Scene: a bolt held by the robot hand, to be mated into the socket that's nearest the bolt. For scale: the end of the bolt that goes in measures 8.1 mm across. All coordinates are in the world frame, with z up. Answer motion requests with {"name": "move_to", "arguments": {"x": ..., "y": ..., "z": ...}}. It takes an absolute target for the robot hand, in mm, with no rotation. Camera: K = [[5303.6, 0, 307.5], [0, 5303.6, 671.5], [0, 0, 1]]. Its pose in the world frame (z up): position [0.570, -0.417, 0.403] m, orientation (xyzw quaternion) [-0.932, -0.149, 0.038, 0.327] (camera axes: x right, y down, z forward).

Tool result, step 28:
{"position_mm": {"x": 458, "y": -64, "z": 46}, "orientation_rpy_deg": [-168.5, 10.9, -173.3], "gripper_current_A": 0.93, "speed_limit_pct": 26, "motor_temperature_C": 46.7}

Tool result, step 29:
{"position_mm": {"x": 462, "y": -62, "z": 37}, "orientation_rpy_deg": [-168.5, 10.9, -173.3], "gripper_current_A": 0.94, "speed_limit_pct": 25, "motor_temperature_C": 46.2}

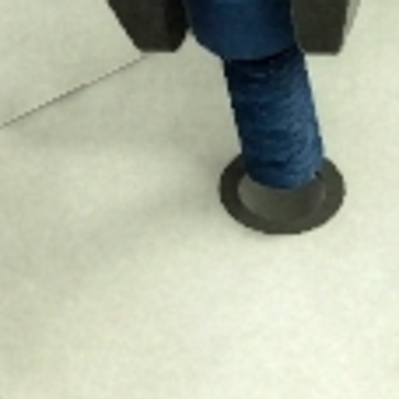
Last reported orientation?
[-168.5, 10.9, -173.3]

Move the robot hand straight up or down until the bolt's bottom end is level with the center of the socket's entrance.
{"name": "move_to", "arguments": {"x": 462, "y": -62, "z": 35}}

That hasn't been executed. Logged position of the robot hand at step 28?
{"x": 458, "y": -64, "z": 46}

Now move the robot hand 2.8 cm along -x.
{"name": "move_to", "arguments": {"x": 434, "y": -62, "z": 37}}
